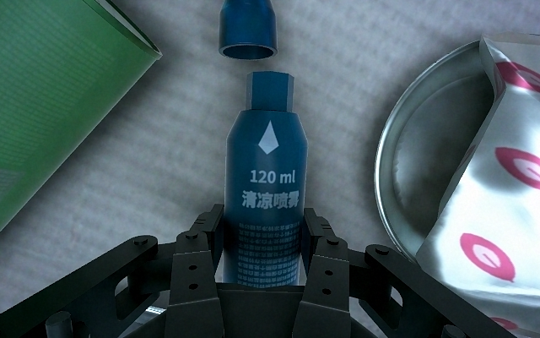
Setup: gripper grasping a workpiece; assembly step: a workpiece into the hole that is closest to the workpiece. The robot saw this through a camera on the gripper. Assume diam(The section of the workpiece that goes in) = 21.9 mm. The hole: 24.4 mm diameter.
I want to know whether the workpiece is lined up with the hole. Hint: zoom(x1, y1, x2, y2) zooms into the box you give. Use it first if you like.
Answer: zoom(130, 0, 410, 280)
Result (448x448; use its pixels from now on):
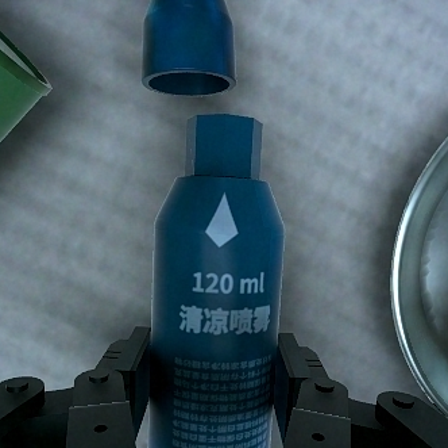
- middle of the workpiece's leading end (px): (224, 121)
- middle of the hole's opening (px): (189, 84)
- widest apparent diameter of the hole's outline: 80 px
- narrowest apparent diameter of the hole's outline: 23 px
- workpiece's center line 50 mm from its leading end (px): (217, 280)
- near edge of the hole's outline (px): (187, 72)
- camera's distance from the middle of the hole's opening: 14.6 cm
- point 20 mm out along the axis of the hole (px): (190, 151)
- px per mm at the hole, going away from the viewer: 0.9
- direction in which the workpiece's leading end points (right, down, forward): [0.05, -0.99, -0.14]
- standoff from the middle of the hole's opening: 11.0 mm
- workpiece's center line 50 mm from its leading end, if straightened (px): (225, 280)
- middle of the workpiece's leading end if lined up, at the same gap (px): (189, 121)
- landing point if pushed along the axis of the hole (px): (224, 84)
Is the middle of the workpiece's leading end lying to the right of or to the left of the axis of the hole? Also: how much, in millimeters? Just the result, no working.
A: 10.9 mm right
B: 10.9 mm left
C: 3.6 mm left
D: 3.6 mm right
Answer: A
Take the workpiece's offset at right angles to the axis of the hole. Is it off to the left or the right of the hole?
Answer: right
